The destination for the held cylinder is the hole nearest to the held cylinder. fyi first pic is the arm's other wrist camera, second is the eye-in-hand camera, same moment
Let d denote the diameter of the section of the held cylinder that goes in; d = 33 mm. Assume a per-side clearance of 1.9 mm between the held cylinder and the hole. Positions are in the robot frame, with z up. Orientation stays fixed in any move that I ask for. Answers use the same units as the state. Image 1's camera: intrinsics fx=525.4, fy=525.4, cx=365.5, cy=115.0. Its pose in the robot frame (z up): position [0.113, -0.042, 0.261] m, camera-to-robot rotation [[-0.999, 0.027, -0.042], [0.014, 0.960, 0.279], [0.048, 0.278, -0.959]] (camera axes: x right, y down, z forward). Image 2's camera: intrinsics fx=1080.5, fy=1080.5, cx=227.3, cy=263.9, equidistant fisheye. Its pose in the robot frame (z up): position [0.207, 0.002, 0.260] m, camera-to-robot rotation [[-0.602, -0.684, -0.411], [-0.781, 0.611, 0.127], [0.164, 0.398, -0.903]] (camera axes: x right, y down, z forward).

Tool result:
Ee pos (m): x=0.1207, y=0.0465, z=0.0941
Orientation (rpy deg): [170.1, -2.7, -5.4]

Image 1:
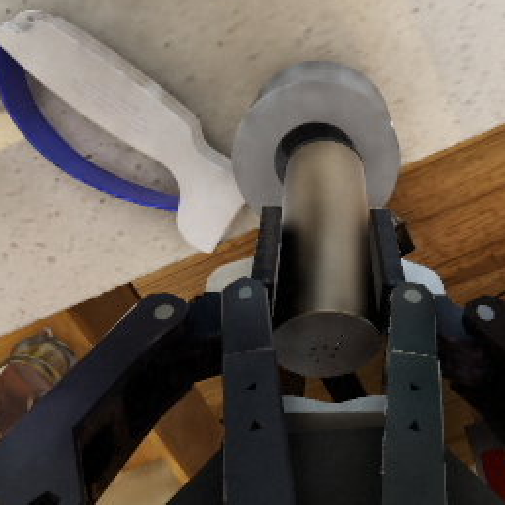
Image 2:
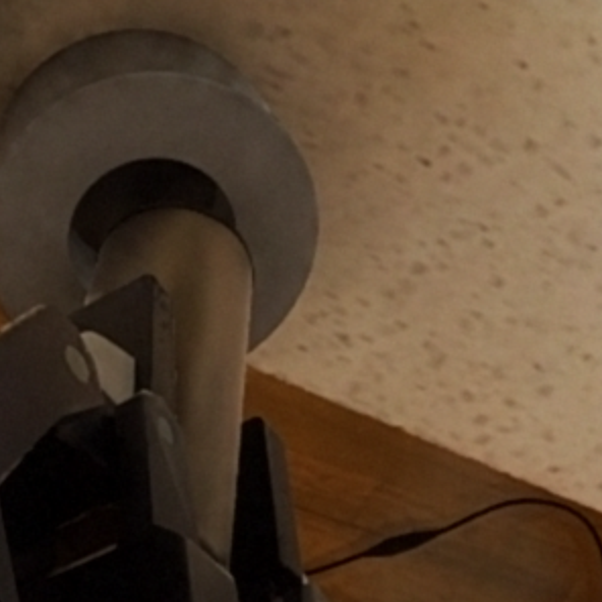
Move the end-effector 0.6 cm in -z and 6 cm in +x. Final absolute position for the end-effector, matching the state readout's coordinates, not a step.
x=0.1807, y=0.0465, z=0.0881
